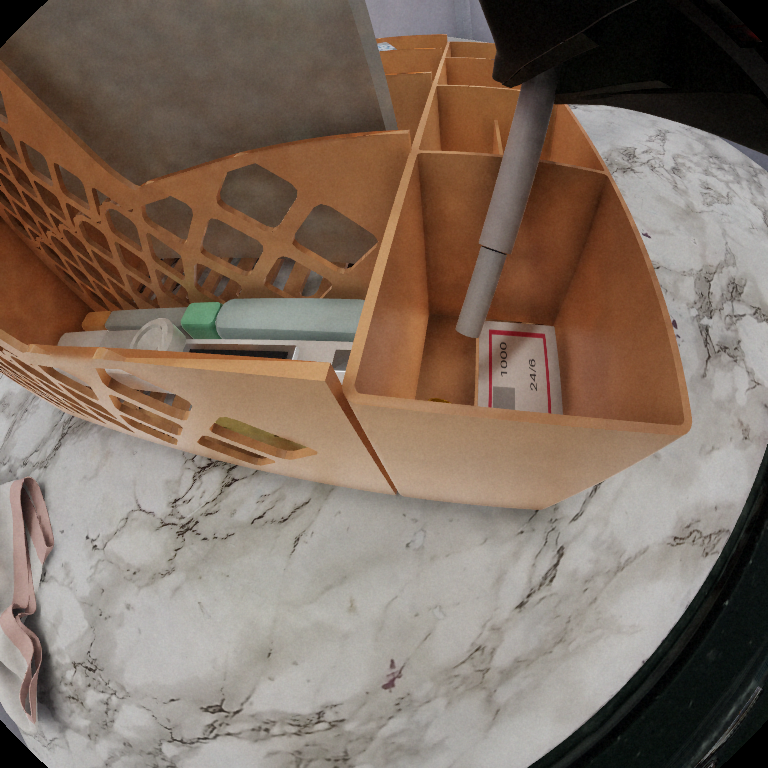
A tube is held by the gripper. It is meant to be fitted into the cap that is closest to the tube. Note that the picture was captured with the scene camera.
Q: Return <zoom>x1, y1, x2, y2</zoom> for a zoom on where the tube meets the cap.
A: <zoom>360, 200, 610, 450</zoom>
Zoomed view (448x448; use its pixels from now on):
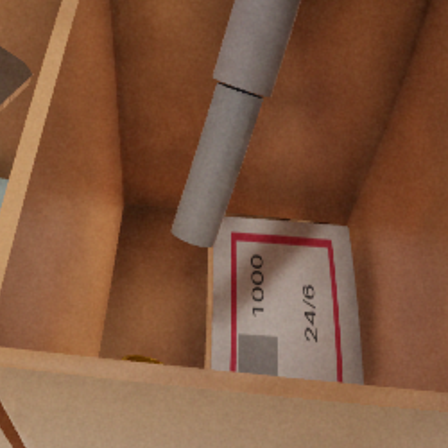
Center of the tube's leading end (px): [192, 237]
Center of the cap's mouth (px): [147, 366]
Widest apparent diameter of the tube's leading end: 45 px
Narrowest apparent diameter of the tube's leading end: 14 px
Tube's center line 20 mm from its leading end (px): [230, 122]
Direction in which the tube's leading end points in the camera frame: [-0.22, 0.84, 0.49]
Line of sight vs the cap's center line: 69 deg
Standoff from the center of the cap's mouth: 25 mm
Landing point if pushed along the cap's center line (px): [150, 374]
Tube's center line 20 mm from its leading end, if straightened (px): [225, 120]
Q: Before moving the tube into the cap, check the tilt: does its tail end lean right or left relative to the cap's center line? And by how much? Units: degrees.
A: 2 deg right
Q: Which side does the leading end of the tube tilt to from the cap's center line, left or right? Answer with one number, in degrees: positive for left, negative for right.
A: 2
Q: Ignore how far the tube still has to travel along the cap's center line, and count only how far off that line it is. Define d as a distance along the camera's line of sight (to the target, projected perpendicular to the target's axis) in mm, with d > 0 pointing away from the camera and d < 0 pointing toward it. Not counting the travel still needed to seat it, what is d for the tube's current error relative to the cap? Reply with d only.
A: -3
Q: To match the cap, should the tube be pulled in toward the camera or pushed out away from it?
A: Pushed out
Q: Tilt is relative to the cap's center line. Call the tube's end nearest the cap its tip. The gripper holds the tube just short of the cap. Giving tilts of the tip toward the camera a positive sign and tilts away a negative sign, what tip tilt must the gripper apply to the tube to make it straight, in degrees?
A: +9°
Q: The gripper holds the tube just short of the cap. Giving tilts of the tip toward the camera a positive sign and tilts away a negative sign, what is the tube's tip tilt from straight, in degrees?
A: -9°
